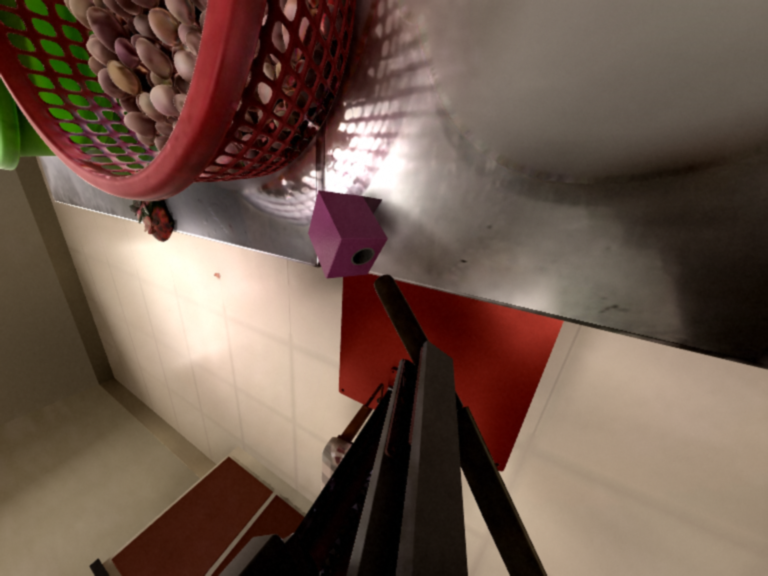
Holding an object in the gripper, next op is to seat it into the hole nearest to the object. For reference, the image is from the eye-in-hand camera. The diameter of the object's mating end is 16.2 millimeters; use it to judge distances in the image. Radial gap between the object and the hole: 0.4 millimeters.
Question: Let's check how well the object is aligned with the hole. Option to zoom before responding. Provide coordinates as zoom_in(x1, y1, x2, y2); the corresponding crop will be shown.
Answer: zoom_in(330, 230, 470, 370)
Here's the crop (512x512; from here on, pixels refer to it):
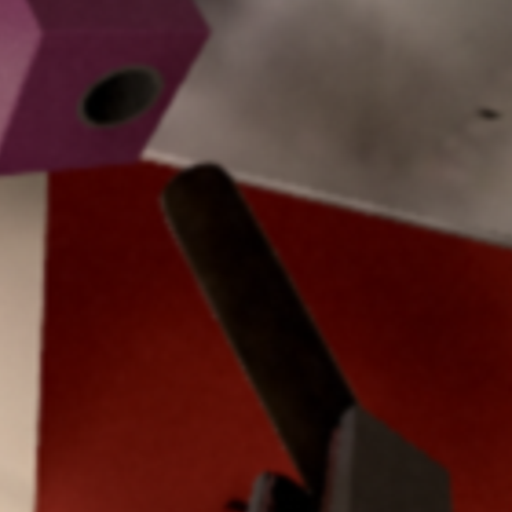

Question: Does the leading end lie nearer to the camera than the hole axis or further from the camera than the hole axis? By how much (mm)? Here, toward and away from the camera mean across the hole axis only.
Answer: 1.9 mm further

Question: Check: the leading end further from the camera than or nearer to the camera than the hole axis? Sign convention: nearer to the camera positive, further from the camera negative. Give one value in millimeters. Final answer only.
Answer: -1.9

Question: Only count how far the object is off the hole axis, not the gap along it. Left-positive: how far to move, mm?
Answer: 4.9 mm

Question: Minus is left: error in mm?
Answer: 4.9 mm

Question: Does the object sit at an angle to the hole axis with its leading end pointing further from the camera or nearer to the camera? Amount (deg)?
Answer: 1° further

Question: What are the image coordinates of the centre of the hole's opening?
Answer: x=120, y=97

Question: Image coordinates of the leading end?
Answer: x=190, y=181

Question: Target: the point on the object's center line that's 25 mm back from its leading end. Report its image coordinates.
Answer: x=244, y=282

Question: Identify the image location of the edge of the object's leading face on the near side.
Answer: x=182, y=165

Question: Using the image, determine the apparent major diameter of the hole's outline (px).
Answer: 78

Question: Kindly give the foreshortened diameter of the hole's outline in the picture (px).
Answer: 45

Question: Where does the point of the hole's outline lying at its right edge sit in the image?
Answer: x=156, y=79

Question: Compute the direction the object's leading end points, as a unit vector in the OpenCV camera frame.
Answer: [-0.42, -0.79, 0.44]

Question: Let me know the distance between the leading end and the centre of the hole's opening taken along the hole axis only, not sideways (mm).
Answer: 25.0

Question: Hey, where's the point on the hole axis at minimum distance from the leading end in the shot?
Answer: x=167, y=189

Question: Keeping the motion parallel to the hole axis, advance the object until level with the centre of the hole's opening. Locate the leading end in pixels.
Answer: x=143, y=91

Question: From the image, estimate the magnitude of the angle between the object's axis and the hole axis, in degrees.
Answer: 1
